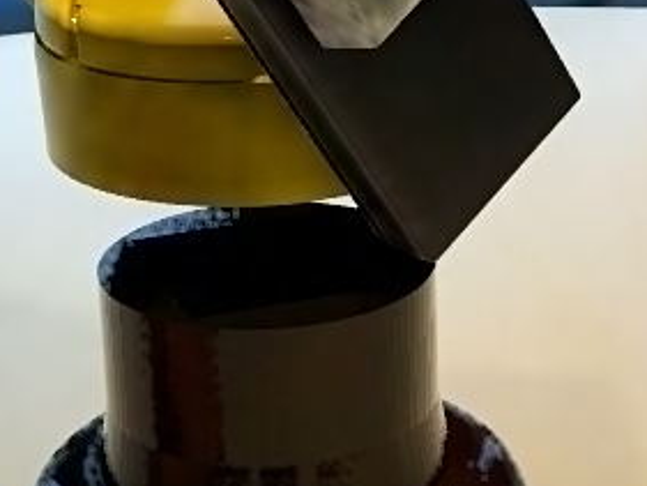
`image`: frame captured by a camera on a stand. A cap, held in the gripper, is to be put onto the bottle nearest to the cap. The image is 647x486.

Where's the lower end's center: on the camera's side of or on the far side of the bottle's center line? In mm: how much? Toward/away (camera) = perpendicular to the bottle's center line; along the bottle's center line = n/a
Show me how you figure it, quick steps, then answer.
Lower end at x=253, y=132, bottle at x=266, y=260
Gap along the axis ≈ 11.8 mm
Pushed straight on, it lands at x=258, y=247
Its miss has a component of 13.1 px away from the camera
Scale that way ≈ 3.88 px/mm
Offset = 13.1 / 3.88 = 3.4 mm
Answer: far side, 3.4 mm
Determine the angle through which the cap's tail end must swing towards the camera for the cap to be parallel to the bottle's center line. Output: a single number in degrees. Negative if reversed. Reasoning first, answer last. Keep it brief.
Lower end at x=253, y=132
10 mm back along its center line: x=248, y=31
If it were straight, that would be at x=248, y=30
The difference has a component of 0.3 px towards the camera
At about 2.83 px/mm, that's 0.3 / 2.83 = 0.1 mm
Its tail end leans asin(0.1 / 10) = 1° that way, so its lower end points away from the camera
Answer: -1
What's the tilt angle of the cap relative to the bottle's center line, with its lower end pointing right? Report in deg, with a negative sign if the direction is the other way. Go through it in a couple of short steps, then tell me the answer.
Lower end at x=253, y=132
10 mm back along its center line: x=248, y=31
If it were straight, that would be at x=248, y=30
The difference has a component of 0.2 px right
At about 10.65 px/mm, that's 0.2 / 10.65 = 0.0 mm
Its tail end leans asin(0.0 / 10) = 0° that way
Answer: 0
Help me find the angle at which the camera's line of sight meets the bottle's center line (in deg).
68 deg
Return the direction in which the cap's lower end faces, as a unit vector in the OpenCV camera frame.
[0.05, 0.96, 0.27]
